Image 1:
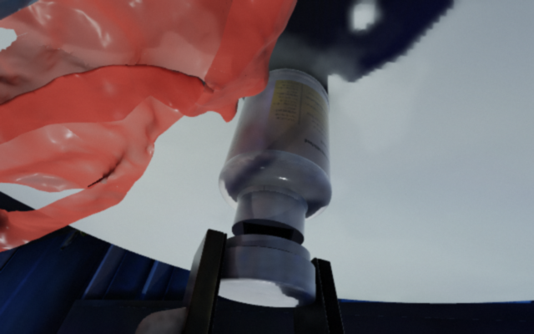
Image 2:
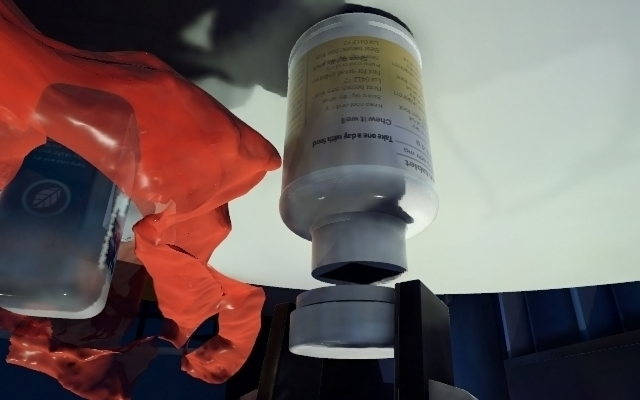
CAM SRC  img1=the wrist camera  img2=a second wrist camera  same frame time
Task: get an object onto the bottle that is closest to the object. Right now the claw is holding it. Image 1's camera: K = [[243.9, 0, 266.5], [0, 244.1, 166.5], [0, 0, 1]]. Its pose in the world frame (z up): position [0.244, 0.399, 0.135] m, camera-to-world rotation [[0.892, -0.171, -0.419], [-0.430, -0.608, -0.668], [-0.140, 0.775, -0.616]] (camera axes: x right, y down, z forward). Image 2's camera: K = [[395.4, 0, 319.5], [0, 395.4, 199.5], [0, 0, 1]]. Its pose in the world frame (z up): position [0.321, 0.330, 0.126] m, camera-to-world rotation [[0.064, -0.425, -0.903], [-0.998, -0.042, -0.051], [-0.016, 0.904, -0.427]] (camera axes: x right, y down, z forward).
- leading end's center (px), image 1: (265, 253)
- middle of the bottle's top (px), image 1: (267, 236)
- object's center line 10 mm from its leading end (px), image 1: (262, 279)
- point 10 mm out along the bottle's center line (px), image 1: (264, 259)
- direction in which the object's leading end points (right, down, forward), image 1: [0.11, -0.77, 0.63]
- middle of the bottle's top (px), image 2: (359, 274)
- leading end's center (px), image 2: (353, 299)
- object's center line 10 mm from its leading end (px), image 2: (354, 332)
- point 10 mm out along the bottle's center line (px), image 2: (360, 305)
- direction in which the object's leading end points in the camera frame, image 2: [0.01, -0.89, 0.46]
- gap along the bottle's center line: 8.5 mm
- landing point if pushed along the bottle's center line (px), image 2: (353, 273)
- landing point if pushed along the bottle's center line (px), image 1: (268, 233)
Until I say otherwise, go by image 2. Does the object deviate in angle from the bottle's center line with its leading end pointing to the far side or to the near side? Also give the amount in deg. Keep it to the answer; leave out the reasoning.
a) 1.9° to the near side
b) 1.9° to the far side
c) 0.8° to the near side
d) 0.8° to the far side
b
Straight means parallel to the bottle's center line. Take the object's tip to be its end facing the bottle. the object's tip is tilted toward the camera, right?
no
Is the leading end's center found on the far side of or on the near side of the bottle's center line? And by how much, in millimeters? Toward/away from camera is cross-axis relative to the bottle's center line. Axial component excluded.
1.8 mm to the near side
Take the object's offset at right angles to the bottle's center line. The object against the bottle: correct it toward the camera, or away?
away
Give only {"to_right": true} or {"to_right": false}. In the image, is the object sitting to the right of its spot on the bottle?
{"to_right": false}
